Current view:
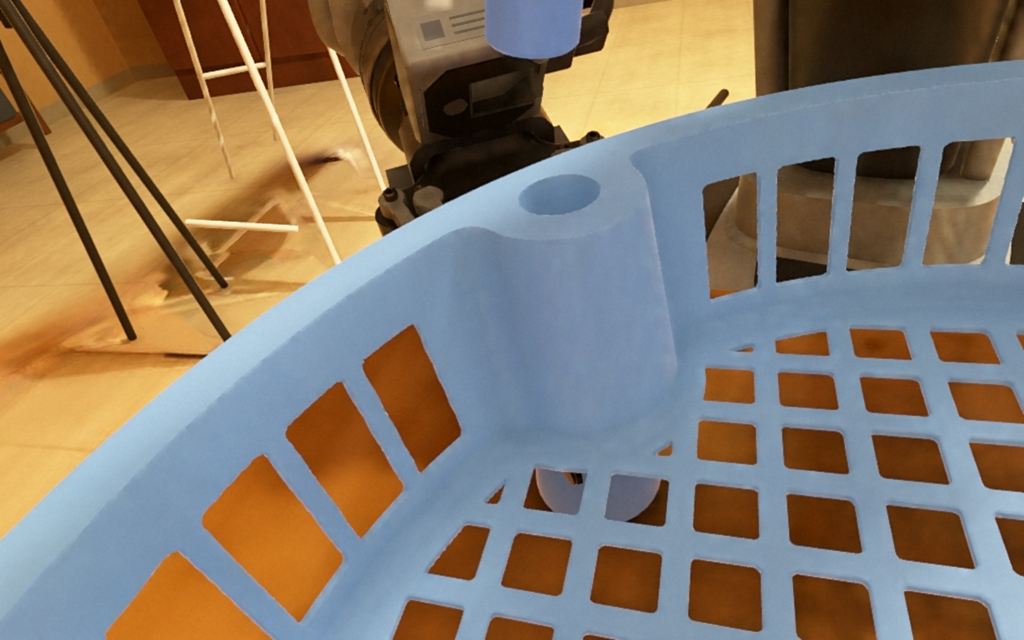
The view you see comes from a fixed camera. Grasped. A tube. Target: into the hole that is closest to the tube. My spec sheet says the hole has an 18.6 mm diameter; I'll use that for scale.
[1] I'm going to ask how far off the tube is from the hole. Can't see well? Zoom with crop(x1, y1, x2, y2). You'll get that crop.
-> crop(370, 0, 700, 330)
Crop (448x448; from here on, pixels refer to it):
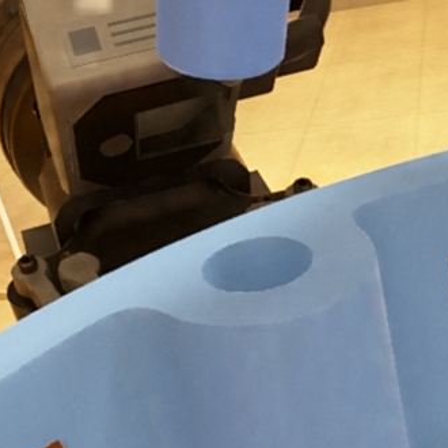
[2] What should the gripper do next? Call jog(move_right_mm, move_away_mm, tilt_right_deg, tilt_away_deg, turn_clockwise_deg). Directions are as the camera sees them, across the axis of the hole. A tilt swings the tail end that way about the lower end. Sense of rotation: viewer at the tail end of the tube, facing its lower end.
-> jog(1.2, 2.2, -11, 5, 0)
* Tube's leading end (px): (219, 58)
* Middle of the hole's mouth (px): (256, 263)
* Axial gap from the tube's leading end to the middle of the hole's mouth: 33.6 mm
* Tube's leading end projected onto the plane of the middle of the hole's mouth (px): (250, 270)
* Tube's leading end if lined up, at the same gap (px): (227, 52)
